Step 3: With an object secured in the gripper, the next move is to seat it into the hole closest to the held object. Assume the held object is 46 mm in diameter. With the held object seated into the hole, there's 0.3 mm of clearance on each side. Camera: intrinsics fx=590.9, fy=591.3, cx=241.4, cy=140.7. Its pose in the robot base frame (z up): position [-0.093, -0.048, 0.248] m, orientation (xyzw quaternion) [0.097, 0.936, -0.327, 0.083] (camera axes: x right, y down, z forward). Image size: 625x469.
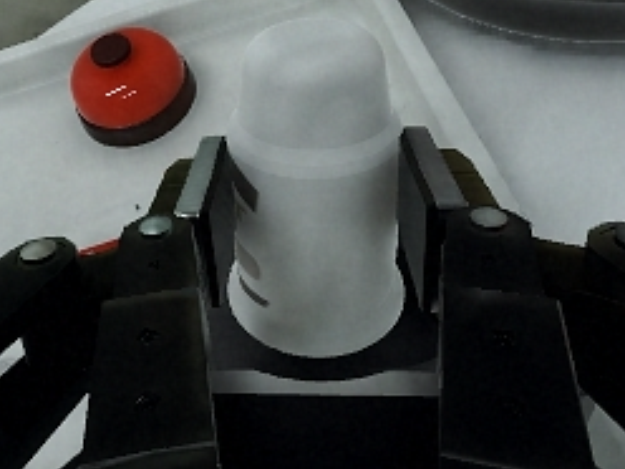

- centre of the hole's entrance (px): [376, 298]
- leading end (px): [314, 285]
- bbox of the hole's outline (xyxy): [294, 243, 462, 367]
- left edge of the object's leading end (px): [230, 278]
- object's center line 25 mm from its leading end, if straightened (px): [315, 212]
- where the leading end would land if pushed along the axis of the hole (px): [314, 318]
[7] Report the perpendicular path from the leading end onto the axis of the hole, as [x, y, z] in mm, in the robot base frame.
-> [-18.3, -4.0, -5.3]
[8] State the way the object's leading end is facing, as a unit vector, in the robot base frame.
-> [0.18, 0.35, -0.92]
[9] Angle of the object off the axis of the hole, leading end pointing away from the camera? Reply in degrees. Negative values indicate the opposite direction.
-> -1
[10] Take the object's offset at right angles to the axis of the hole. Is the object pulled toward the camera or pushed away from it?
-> pulled
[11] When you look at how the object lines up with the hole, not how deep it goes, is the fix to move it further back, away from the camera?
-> Yes
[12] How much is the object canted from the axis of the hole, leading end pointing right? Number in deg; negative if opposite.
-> +1
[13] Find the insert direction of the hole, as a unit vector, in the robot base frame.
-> [0.20, 0.33, -0.92]
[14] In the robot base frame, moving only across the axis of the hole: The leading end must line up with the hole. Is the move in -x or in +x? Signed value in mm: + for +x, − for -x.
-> -18
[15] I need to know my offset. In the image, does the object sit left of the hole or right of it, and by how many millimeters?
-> Left of it, 17 mm
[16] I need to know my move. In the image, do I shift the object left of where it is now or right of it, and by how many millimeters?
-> Right of it, 17 mm
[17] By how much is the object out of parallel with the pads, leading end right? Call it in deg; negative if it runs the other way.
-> -1
